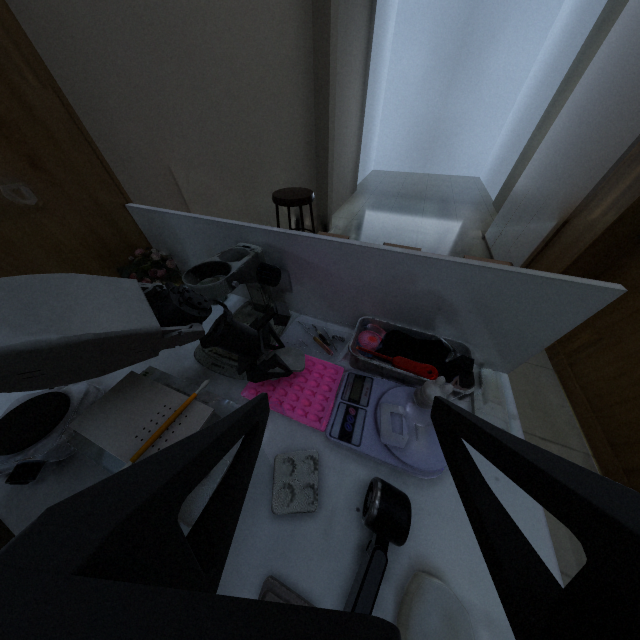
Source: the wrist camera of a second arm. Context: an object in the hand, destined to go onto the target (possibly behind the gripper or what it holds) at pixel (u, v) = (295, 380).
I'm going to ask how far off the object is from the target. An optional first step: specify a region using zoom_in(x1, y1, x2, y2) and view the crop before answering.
zoom_in(200, 270, 420, 490)
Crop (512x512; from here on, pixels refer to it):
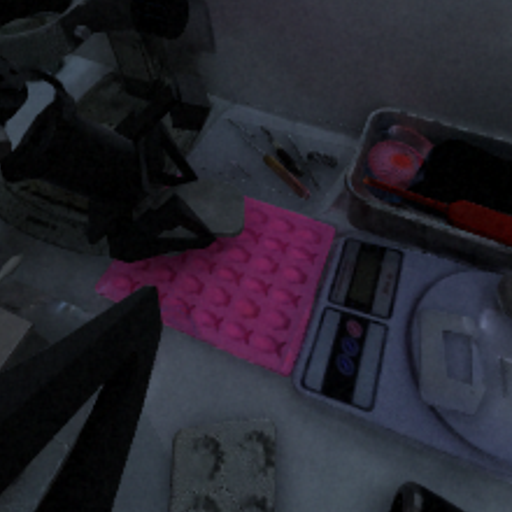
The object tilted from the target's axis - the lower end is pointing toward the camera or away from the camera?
Toward
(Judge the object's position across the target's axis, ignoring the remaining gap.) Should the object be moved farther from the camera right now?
No
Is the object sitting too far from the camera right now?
Yes
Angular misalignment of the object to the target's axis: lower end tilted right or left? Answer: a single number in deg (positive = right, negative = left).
1
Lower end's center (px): [197, 217]
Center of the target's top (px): [221, 258]
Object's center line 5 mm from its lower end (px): [196, 214]
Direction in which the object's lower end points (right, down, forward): [0.07, 0.77, 0.63]
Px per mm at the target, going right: 1.1
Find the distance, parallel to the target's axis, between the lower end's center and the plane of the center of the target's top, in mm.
Unclear at this size: about 1 to 48 mm. A closer look would settle it.
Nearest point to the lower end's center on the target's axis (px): [218, 244]
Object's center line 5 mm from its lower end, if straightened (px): [196, 214]
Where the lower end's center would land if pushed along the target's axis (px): [201, 231]
